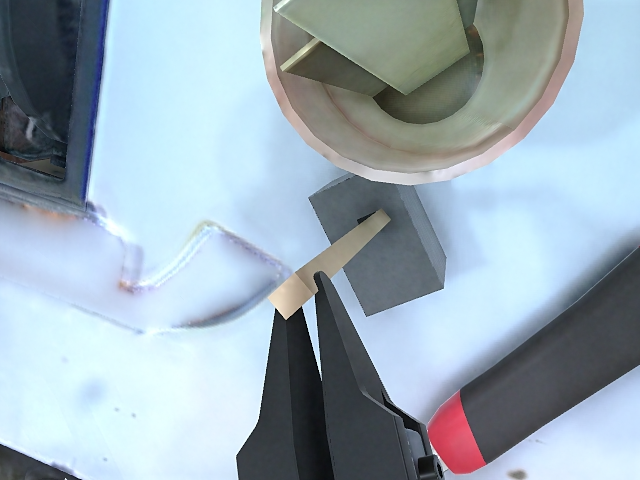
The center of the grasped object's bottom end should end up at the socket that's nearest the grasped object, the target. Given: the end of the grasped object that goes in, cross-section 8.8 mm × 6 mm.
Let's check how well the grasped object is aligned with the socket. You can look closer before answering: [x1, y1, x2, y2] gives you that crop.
[350, 170, 450, 270]
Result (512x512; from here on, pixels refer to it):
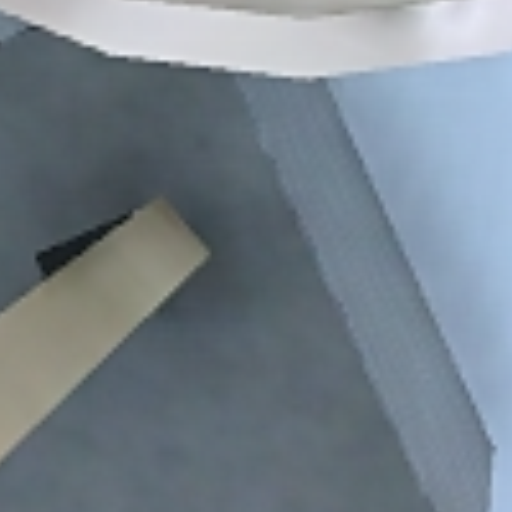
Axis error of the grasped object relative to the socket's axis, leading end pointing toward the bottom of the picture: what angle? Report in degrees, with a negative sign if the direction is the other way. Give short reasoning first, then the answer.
Leading end at [146, 259]
50 mm back along its center line: [13, 375]
If it were straight, that would be at [31, 441]
The difference has a component of 64.7 px toward the top of the picture
At about 15.65 px/mm, that's 64.7 / 15.65 = 4.1 mm
Its rear end leans asin(4.1 / 50) = 5° that way, so its leading end points toward the bottom of the picture
=> 5
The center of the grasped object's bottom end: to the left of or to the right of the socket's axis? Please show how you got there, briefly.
Leading end at [146, 259], socket at [105, 271]
Gap along the axis ≈ 2.1 mm
Pushed straight in, it lands at [150, 253]
Its miss has a component of 45.1 px right
Scale that way ≈ 12.53 px/mm
Offset = 45.1 / 12.53 = 3.6 mm
=> Right
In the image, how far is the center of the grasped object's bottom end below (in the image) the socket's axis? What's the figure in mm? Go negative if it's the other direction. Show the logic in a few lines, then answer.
Leading end at [146, 259], socket at [105, 271]
Gap along the axis ≈ 2.1 mm
Pushed straight in, it lands at [150, 253]
Its miss has a component of 20.2 px toward the top of the picture
Scale that way ≈ 12.26 px/mm
Offset = 20.2 / 12.26 = 1.6 mm
=> -1.6
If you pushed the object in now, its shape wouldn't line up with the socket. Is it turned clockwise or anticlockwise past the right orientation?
It's turned anticlockwise past it.
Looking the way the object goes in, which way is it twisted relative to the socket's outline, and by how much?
Counterclockwise, 19°
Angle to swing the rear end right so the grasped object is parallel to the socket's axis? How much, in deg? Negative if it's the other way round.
1
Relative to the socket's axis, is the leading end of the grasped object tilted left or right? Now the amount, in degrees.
1° right
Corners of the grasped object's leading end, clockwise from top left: [81, 267], [161, 195], [213, 251], [132, 324]
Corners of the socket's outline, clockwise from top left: [31, 256], [142, 207], [179, 287], [68, 334]
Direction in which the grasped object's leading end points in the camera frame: [0.27, -0.17, 0.95]
